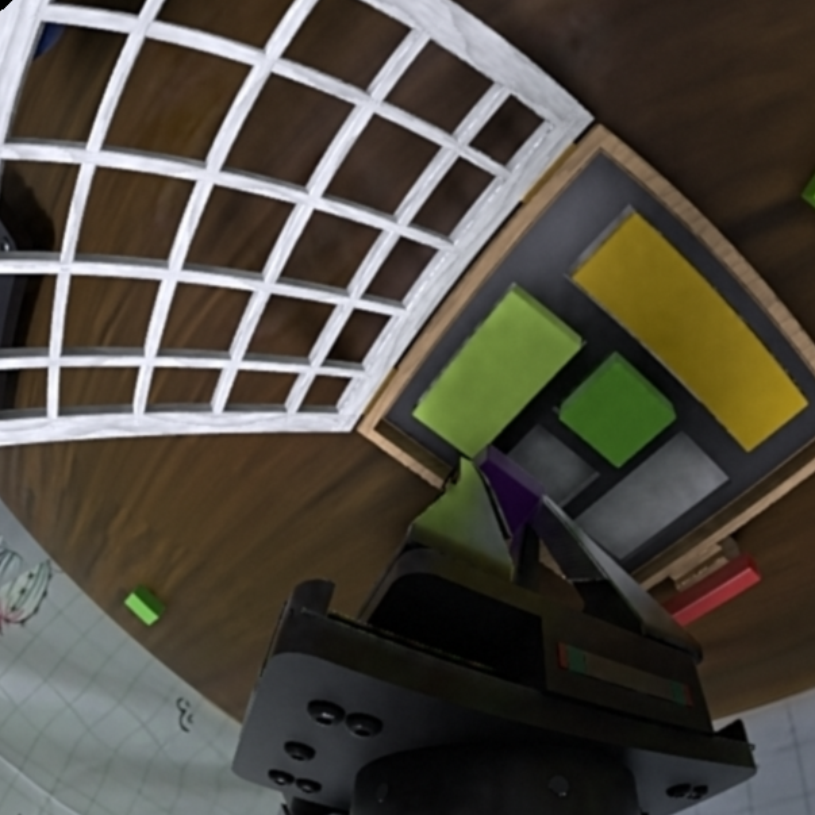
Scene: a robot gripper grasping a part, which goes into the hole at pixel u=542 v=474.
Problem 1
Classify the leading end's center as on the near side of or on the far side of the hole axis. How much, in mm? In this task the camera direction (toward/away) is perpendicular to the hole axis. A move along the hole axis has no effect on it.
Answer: Far side, 4 mm
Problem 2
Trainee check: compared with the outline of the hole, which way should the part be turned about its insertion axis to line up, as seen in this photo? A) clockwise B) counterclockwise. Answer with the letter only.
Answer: B
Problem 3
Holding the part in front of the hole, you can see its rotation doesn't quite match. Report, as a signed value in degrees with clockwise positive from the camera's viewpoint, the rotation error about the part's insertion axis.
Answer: +5 degrees
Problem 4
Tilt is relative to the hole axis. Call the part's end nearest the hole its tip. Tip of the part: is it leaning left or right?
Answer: Left.
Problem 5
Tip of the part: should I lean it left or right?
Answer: Right.
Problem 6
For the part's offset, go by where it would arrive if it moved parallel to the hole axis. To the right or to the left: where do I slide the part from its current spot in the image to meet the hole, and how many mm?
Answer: To the right, 16 mm
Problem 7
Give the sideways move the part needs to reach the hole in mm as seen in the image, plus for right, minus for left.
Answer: +16 mm
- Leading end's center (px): [491, 489]
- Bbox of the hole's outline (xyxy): [486, 422, 600, 520]
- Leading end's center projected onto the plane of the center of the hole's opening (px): [497, 471]
